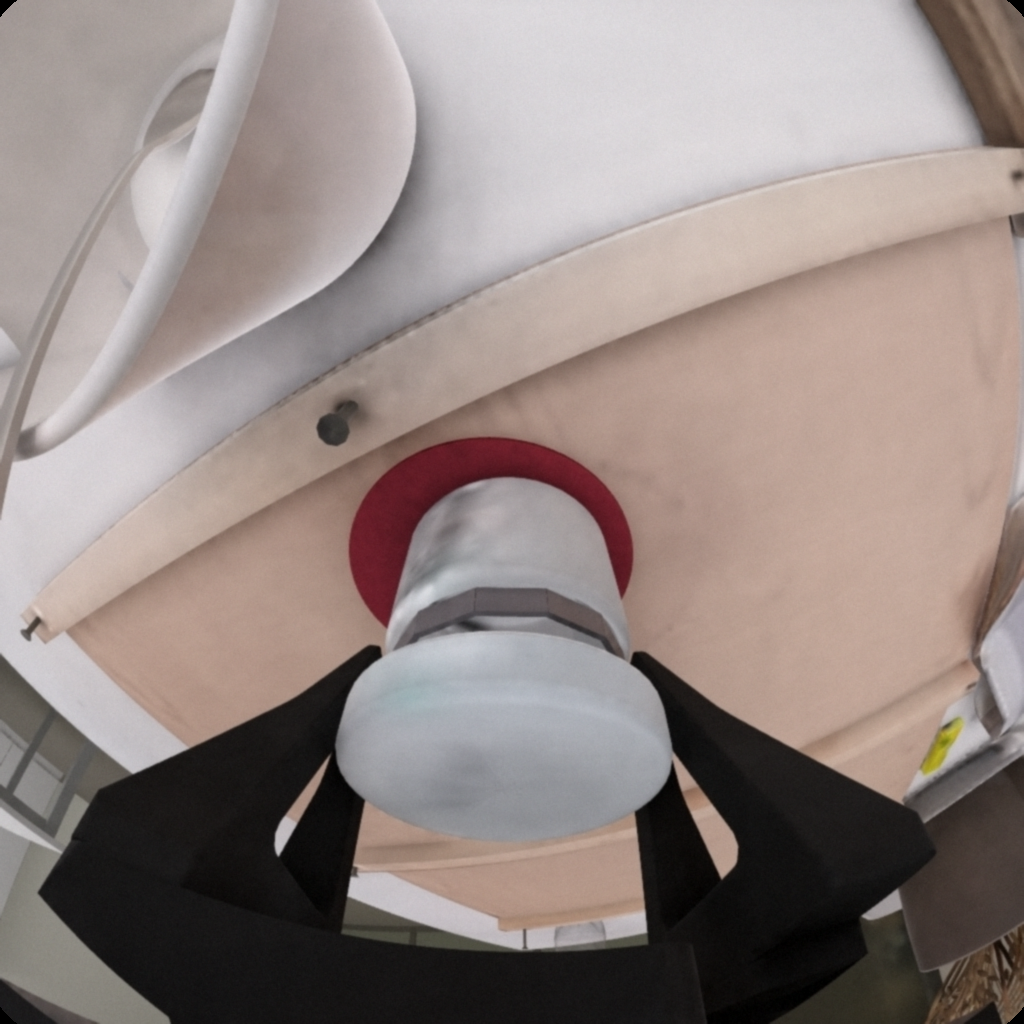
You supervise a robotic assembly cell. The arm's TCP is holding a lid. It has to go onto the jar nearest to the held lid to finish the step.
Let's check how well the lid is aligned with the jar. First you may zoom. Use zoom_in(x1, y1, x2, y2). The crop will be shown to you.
zoom_in(290, 360, 810, 880)
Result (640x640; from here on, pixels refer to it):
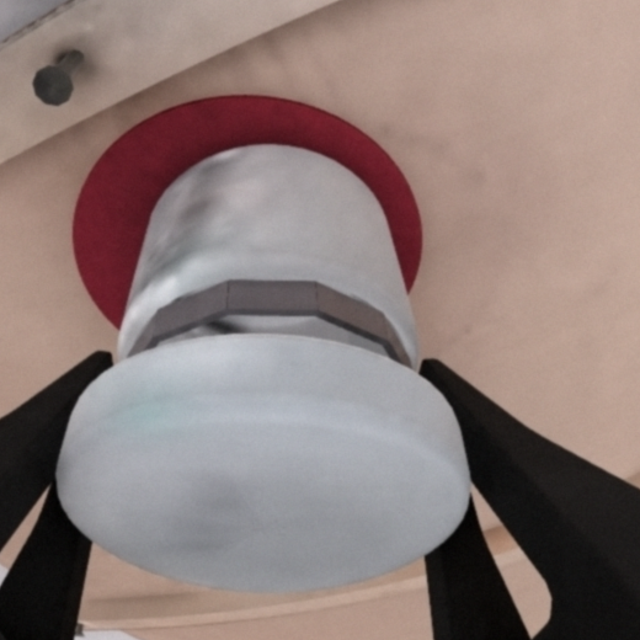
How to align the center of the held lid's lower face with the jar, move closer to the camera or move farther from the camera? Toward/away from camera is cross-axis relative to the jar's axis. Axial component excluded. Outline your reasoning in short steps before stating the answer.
Leading end at (263, 467), jar at (269, 412)
Gap along the axis ≈ 17.2 mm
Pushed straight on, it lands at (264, 384)
Its miss has a component of 27.9 px closer to the camera
Scale that way ≈ 3.42 px/mm
Offset = 27.9 / 3.42 = 8.2 mm
Final answer: Farther
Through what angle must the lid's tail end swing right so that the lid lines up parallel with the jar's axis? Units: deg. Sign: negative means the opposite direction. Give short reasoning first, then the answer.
Leading end at (263, 467)
10 mm back along its center line: (262, 523)
If it were straight, that would be at (263, 523)
The difference has a component of 1.6 px left
At about 6.94 px/mm, that's 1.6 / 6.94 = 0.2 mm
Its tail end leans asin(0.2 / 10) = 1° that way, so its leading end points right
Final answer: 1
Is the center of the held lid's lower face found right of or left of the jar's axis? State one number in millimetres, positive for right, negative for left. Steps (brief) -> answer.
Leading end at (263, 467), jar at (269, 412)
Gap along the axis ≈ 17.2 mm
Pushed straight on, it lands at (264, 384)
Its miss has a component of 4.9 px left
Scale that way ≈ 5.61 px/mm
Offset = 4.9 / 5.61 = 0.9 mm
Final answer: -0.9
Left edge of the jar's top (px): (123, 408)
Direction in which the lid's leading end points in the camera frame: [0.01, -0.52, 0.85]
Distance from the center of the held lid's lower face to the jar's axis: 8.2 mm
